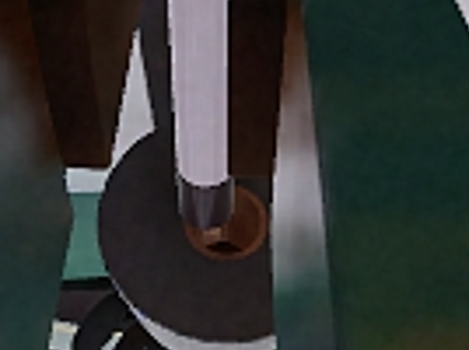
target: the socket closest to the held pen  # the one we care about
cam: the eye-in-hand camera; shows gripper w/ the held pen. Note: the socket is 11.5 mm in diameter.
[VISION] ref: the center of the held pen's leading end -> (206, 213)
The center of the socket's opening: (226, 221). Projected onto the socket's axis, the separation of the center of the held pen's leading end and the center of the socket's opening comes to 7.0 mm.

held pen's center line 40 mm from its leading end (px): (202, 18)
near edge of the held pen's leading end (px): (205, 233)
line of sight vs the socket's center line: 15°
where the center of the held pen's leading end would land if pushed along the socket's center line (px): (206, 224)
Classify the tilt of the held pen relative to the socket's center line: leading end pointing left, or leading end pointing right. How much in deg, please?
right, 2°
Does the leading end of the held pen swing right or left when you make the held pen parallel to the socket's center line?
left
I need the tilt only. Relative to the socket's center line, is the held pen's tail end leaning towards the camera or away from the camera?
away
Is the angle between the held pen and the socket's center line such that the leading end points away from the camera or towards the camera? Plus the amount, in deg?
towards, 21°
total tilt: 21°
